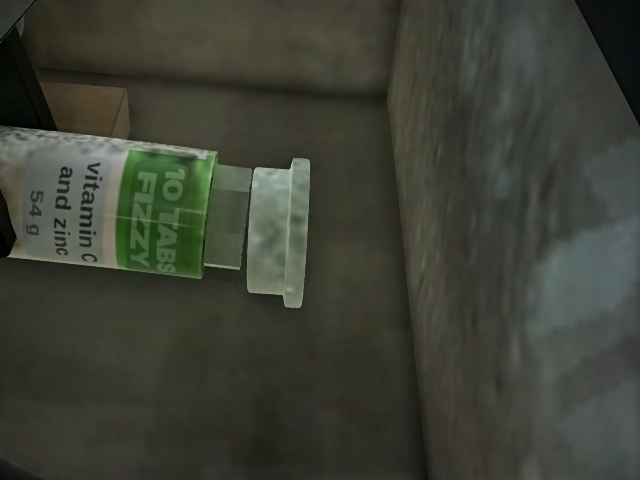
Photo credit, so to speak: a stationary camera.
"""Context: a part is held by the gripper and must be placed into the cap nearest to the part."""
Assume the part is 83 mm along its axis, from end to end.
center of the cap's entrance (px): [252, 230]
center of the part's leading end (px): [245, 220]
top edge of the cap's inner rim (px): [255, 170]
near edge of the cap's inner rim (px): [248, 230]
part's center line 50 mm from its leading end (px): [20, 193]
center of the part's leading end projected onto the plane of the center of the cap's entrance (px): [252, 220]

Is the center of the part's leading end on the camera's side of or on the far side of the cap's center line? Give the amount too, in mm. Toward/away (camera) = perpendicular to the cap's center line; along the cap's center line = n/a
Hard to tell from this view: somewhere between 10.0 mm to the camera's side and 8.0 mm to the far side. A closer look or another angle would help.

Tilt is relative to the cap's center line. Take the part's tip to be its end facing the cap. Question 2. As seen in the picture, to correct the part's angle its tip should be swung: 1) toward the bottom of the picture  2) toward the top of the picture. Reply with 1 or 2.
2

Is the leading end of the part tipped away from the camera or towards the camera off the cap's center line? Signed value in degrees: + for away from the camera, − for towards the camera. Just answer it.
3.3

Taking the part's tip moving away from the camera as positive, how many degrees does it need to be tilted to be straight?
-3.3°
